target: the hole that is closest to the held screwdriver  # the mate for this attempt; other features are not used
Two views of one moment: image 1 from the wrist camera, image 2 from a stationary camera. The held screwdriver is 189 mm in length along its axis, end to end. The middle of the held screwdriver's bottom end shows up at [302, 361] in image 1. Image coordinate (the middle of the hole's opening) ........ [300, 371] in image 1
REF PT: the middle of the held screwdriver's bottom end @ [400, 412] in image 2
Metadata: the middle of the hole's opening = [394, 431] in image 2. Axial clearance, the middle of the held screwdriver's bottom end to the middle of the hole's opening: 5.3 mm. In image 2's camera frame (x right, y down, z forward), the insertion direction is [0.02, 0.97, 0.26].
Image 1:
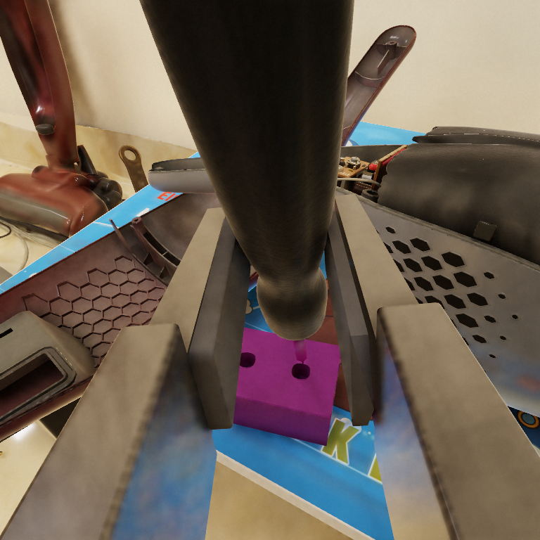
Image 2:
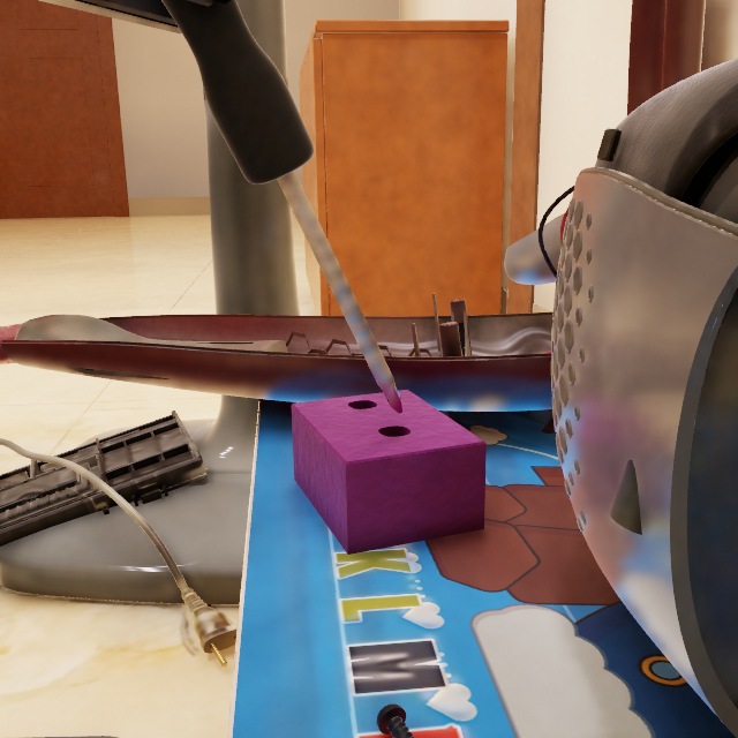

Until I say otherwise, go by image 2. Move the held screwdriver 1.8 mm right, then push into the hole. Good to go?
Not yet. That move goes the wrong way. Swing the held screwdriver's back end 23 deg right and 11 deg away from the camera, pivoting on its lower end. Shift the held screwdriver 1.8 mm left. Then slide it straight in.
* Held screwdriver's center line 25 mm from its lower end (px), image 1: [300, 348]
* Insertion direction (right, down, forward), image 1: [0.01, 0.75, 0.66]
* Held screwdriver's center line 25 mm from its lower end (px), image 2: [364, 337]
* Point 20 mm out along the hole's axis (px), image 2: [394, 362]
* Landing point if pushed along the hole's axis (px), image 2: [400, 430]
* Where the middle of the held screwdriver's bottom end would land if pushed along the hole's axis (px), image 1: [301, 367]
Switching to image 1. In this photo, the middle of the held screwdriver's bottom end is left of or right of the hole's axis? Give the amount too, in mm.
Right, 0.3 mm
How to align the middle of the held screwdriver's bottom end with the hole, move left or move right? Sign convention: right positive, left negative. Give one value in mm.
-0.3
